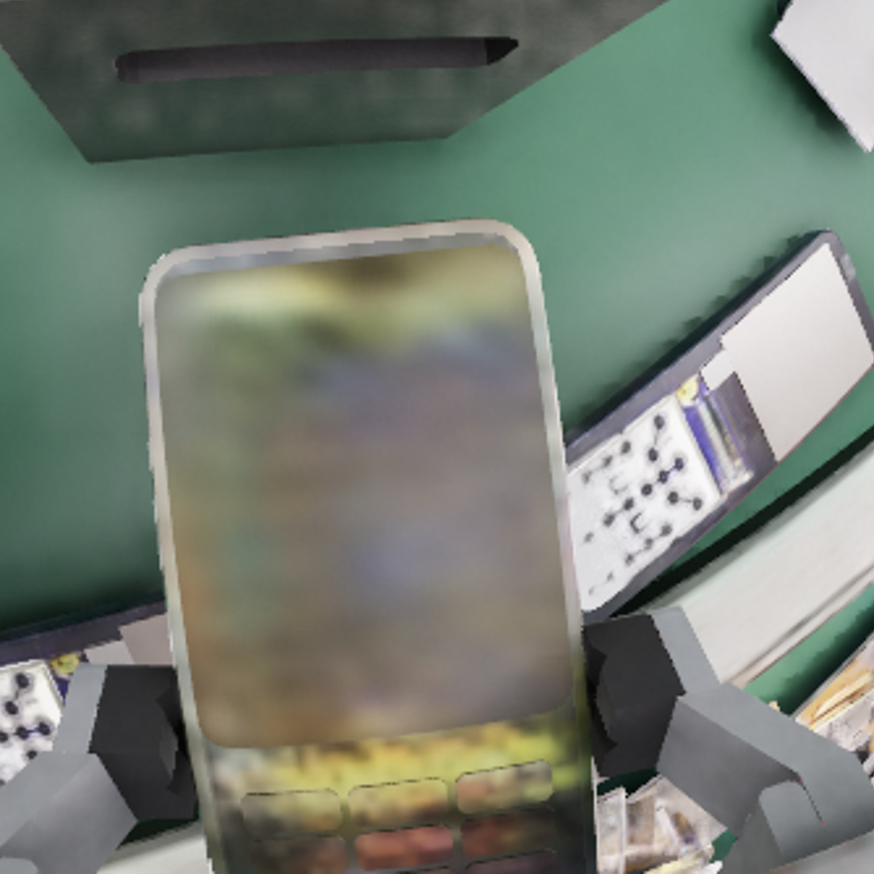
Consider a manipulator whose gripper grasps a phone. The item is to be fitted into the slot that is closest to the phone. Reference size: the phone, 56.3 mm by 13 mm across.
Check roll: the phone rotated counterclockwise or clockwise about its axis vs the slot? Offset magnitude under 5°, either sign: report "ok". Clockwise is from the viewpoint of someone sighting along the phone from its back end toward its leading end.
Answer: counterclockwise
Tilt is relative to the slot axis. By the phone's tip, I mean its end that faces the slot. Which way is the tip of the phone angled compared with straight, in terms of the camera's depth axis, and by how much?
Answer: Away from the camera, 11°
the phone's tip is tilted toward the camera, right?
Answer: no
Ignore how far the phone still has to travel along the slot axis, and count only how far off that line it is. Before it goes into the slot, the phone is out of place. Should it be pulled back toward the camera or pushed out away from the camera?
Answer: Pulled back
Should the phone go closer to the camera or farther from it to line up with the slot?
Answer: Closer
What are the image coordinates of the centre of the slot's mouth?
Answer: (319, 57)
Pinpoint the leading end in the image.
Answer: (333, 236)
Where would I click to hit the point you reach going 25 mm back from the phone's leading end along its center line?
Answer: (351, 410)
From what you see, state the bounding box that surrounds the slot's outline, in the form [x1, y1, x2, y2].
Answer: [108, 37, 529, 84]
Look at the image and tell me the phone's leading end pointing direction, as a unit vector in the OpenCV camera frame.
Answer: [-0.11, -0.97, 0.23]
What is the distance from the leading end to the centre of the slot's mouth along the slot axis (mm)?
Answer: 25.8
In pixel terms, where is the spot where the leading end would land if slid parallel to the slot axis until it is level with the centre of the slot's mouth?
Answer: (317, 62)
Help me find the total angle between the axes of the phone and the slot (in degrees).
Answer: 11
